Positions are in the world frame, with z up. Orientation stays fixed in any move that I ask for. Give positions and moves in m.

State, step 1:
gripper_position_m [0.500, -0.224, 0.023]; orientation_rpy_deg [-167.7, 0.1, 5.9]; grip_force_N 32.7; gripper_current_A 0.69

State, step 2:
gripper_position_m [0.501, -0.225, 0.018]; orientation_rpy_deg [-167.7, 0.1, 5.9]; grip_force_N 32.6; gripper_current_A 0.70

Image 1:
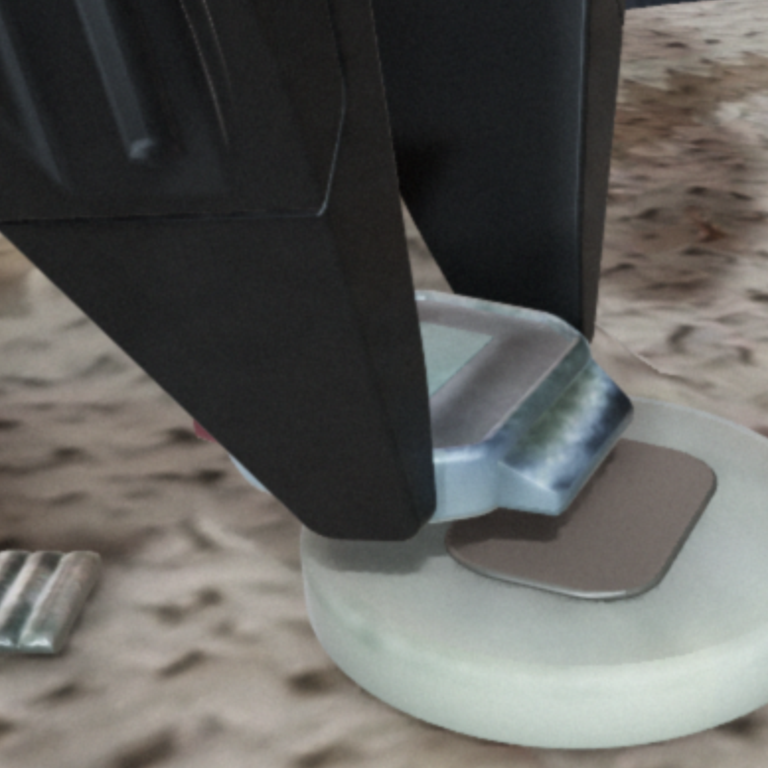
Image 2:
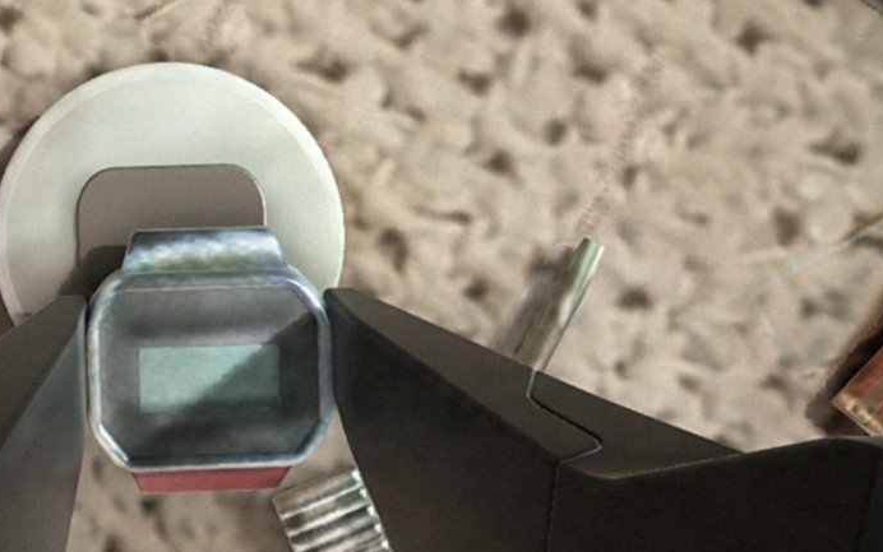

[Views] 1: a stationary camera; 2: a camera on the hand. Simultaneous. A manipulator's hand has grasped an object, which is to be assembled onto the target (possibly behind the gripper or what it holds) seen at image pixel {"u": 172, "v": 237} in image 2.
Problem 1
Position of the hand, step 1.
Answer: [0.500, -0.224, 0.023]
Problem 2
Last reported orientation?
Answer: [-167.7, 0.1, 5.9]
